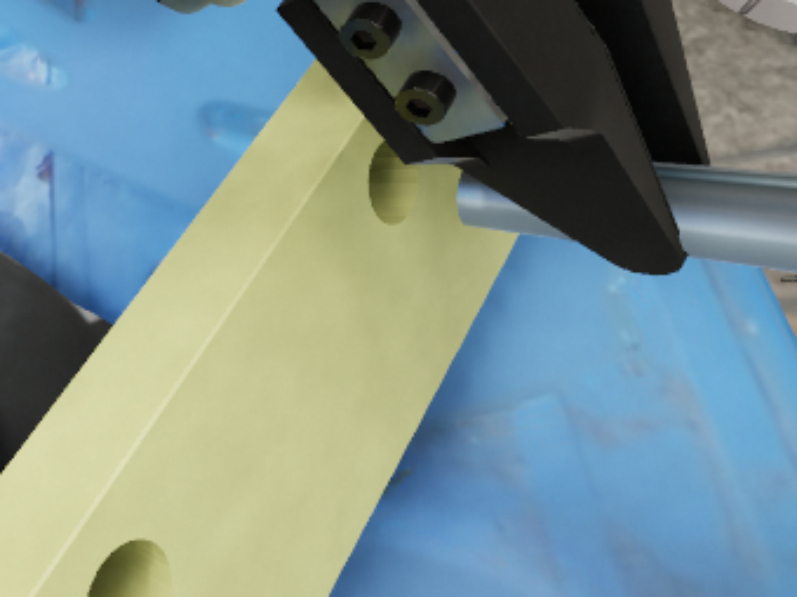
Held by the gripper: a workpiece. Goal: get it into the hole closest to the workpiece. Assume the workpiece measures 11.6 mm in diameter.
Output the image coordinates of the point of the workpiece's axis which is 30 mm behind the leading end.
(732,215)
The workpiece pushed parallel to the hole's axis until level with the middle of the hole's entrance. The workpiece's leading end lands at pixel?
(408,187)
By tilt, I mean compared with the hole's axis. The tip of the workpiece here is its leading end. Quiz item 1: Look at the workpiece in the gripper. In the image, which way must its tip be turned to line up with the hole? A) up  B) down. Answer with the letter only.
B
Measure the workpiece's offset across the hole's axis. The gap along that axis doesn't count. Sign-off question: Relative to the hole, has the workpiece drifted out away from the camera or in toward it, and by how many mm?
Out away from the camera, 4.0 mm
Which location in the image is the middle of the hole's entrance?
(393,181)
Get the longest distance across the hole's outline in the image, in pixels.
87 px
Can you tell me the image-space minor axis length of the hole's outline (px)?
49 px
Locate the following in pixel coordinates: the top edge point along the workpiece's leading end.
(480,148)
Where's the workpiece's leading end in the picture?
(474,187)
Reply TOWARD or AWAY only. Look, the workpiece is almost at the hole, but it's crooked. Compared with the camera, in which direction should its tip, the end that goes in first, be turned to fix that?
AWAY
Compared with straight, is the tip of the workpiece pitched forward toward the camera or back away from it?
The tip is pitched forward toward the camera.
